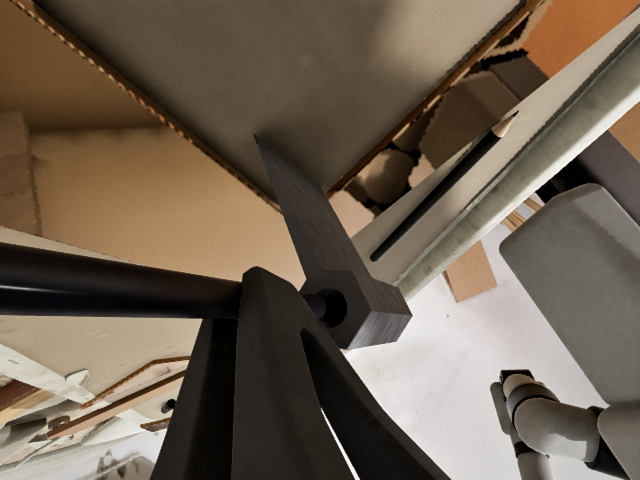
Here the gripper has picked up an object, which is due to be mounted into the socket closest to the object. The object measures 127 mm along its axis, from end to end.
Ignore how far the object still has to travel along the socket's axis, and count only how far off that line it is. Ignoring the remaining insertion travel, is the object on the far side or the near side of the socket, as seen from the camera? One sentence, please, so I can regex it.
It is on the far side.

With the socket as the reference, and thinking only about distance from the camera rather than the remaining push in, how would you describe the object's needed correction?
Closer to the camera

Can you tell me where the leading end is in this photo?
(316, 307)

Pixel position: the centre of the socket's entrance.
(328, 307)

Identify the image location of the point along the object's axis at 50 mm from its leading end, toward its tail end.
(189, 296)

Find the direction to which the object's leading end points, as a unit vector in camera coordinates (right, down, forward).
[0.41, 0.20, 0.89]

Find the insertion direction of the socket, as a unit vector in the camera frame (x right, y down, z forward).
[0.41, 0.20, 0.89]

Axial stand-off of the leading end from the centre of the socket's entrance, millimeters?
2.2 mm

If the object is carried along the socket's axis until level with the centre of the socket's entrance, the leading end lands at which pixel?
(319, 307)

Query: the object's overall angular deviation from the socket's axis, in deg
0°
